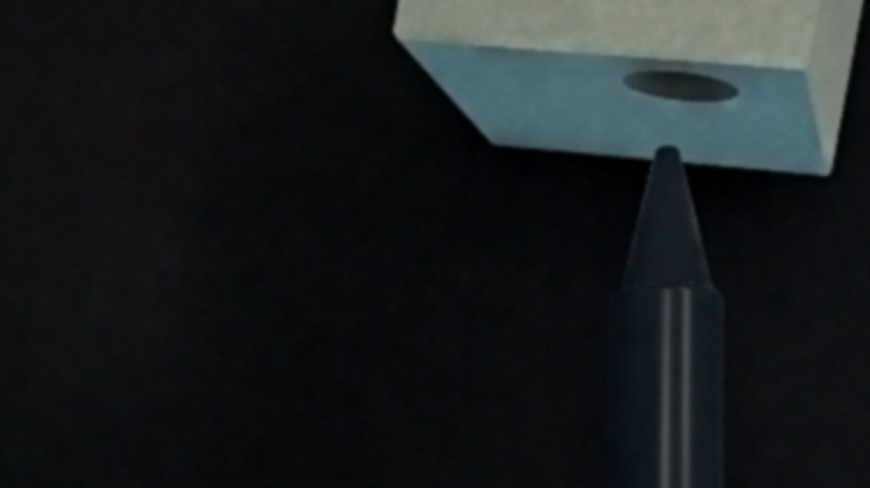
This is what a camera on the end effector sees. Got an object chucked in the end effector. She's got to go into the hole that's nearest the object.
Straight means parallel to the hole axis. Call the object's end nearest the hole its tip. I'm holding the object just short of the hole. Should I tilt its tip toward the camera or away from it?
Toward the camera.
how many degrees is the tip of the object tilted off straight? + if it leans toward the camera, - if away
-8°
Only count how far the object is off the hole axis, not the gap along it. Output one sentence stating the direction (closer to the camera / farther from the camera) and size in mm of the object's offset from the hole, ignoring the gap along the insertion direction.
The object is 6.3 mm closer to the camera.
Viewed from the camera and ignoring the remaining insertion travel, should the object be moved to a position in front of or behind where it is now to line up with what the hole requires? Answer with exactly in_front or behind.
behind
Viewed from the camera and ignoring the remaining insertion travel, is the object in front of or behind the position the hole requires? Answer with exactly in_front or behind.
in_front
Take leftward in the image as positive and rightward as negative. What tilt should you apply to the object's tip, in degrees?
-9°
